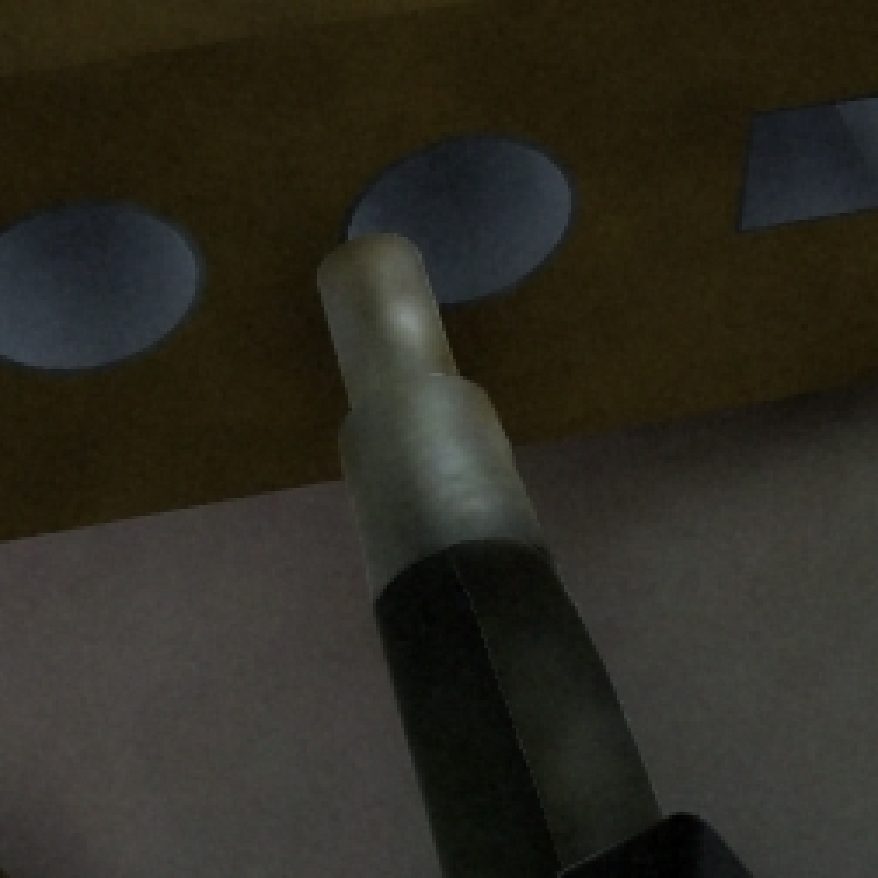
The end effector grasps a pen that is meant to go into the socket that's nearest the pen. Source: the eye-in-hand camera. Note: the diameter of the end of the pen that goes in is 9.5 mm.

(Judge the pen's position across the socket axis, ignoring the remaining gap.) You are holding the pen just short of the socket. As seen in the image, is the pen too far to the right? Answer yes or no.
No
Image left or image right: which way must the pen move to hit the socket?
Image right
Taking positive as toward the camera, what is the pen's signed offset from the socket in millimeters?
+4.1 mm
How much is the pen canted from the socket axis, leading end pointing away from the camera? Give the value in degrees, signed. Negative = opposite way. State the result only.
-4
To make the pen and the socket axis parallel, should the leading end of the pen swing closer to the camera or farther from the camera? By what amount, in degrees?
Farther, 4°
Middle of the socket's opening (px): [460, 224]
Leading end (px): [367, 264]
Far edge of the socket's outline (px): [481, 296]
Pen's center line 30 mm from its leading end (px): [513, 722]
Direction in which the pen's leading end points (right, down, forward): [-0.23, -0.73, 0.64]
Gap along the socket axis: 4.4 mm
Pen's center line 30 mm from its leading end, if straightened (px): [499, 704]
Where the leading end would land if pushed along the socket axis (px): [351, 210]
